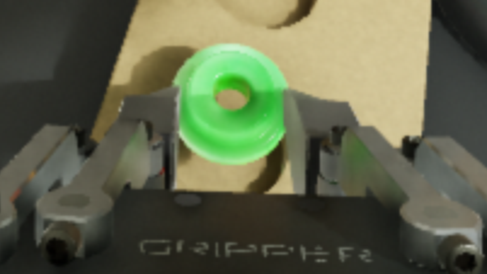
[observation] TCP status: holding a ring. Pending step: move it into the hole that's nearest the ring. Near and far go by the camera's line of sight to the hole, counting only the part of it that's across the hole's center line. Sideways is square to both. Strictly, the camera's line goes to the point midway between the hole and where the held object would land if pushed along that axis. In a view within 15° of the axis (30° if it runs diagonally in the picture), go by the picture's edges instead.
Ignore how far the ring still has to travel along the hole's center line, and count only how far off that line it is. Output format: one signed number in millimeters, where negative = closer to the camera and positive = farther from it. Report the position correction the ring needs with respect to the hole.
-1.8
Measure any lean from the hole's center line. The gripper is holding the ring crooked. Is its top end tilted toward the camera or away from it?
toward
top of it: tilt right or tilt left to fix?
right
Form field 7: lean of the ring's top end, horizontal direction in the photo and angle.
Left, 6°
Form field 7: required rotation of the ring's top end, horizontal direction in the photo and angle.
Right, 6°
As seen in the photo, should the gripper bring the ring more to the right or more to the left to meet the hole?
It should bring it more to the right.
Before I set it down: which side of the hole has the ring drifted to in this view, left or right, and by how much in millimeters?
Left, 2.4 millimeters
